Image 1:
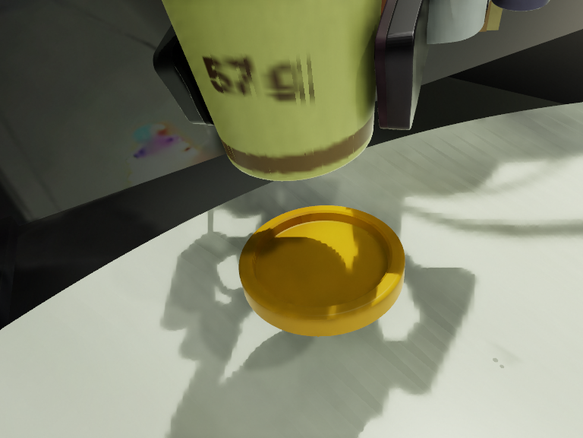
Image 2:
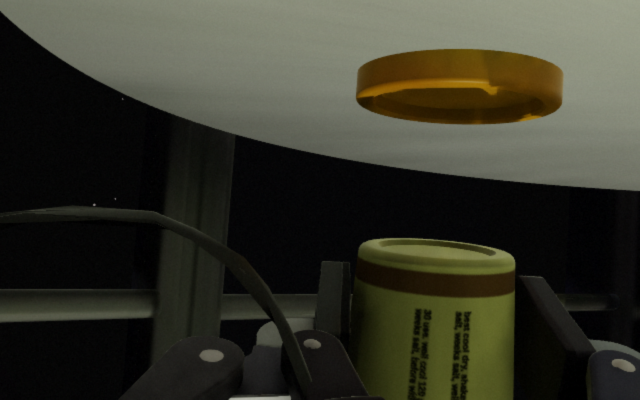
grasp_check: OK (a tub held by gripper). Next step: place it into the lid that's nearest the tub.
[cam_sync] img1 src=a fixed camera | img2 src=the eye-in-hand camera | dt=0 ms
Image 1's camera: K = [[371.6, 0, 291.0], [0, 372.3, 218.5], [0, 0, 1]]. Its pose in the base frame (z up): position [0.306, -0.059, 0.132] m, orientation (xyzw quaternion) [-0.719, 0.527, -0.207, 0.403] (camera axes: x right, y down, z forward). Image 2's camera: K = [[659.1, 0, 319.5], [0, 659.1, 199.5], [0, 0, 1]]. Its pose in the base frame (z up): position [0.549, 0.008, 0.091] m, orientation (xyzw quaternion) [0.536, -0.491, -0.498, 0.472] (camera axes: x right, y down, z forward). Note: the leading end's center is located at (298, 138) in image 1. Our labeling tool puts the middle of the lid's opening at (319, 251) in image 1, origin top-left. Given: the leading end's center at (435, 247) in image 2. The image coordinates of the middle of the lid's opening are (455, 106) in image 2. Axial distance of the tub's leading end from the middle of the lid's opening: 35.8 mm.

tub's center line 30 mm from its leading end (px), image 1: (278, 11)
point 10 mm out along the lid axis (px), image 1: (316, 226)
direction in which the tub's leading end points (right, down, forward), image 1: [0.15, 0.71, 0.68]
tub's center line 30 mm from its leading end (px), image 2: (427, 367)
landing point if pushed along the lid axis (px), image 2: (444, 102)
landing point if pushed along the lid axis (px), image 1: (311, 243)
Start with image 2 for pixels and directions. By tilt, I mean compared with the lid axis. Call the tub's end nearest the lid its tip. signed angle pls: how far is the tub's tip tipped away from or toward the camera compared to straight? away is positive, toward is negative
-7.4°
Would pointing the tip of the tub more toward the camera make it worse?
Yes
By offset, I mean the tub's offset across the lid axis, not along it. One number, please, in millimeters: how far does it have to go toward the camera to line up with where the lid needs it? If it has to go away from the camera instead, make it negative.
-3.6 mm
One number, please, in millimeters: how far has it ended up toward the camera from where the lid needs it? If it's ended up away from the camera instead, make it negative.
+3.6 mm
